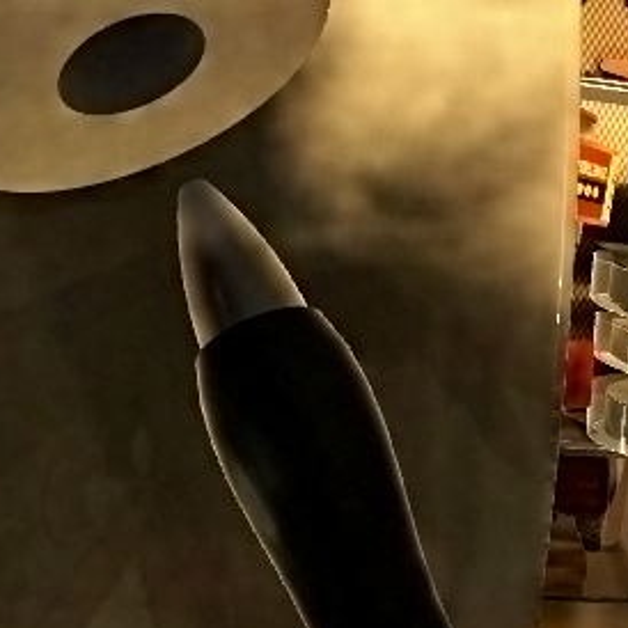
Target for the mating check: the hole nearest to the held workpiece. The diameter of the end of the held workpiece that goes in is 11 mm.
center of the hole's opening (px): [132, 66]
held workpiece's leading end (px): [192, 185]
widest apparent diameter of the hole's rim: 157 px
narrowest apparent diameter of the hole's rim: 87 px
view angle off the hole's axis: 49°
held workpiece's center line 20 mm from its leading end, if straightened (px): [283, 375]
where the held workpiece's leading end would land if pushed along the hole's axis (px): [138, 78]
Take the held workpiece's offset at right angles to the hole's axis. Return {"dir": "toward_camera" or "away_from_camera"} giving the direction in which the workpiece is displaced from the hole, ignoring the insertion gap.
{"dir": "away_from_camera"}
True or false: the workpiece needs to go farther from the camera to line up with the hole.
False
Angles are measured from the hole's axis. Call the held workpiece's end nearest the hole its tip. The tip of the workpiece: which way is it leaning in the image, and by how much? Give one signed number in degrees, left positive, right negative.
-2°
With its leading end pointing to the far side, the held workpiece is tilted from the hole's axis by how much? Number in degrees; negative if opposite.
+3
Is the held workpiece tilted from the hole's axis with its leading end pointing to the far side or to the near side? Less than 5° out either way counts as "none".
none
